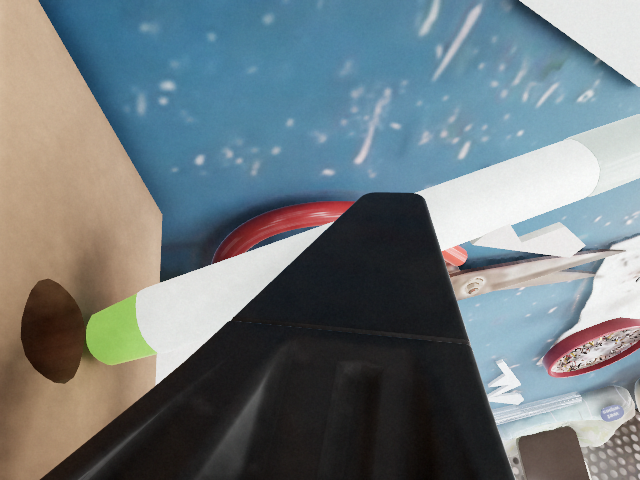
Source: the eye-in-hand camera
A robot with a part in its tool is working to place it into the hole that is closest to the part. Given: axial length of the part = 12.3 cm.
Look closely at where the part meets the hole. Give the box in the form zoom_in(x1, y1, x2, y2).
zoom_in(0, 100, 380, 480)
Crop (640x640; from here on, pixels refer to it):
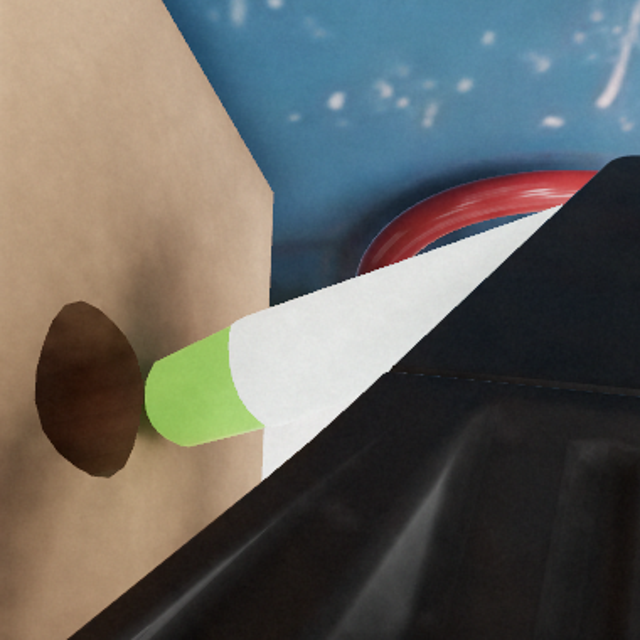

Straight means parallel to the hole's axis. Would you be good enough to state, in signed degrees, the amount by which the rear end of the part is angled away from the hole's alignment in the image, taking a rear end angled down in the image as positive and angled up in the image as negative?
-8°

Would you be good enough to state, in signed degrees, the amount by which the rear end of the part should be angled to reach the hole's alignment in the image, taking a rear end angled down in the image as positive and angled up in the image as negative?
+8°

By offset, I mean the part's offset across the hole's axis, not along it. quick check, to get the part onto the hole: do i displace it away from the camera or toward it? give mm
toward the camera, 8.4 mm

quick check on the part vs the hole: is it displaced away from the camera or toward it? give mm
away from the camera, 8.4 mm

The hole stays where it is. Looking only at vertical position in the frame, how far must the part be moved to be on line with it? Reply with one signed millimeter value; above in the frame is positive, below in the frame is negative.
+3.3 mm

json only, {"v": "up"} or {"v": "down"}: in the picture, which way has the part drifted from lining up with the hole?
{"v": "down"}

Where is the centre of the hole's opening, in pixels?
(95, 388)

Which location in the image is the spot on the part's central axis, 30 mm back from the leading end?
(431, 309)

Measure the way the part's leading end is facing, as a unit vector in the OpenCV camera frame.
[-0.94, 0.34, -0.07]

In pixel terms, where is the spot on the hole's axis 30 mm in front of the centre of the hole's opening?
(405, 319)

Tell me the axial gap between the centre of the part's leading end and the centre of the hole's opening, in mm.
2.1 mm

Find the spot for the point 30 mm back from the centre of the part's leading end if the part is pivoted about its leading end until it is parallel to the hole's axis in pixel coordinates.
(441, 344)

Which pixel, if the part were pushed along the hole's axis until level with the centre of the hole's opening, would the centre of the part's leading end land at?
(146, 410)
